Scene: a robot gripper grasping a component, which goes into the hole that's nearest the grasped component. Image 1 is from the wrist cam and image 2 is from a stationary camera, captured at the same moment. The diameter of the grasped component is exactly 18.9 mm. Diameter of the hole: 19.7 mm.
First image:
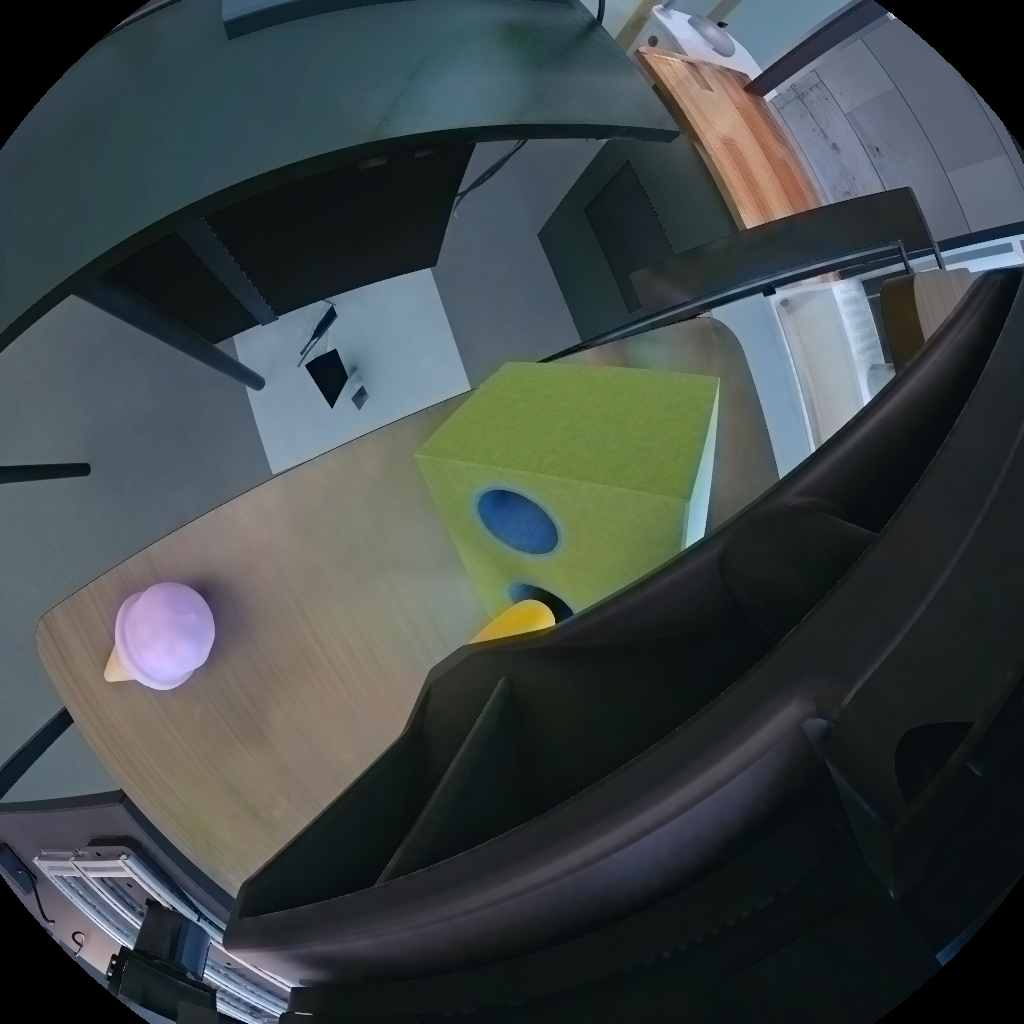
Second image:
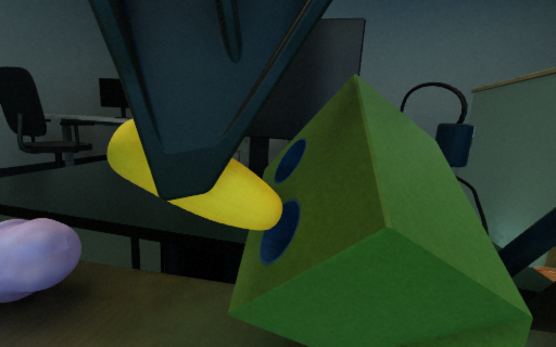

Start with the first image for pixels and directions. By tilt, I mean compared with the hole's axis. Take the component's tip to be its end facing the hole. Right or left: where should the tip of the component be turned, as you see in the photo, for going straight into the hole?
left
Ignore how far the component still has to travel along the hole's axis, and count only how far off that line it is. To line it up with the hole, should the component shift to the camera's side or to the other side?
the other side
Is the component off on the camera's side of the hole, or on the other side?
the camera's side
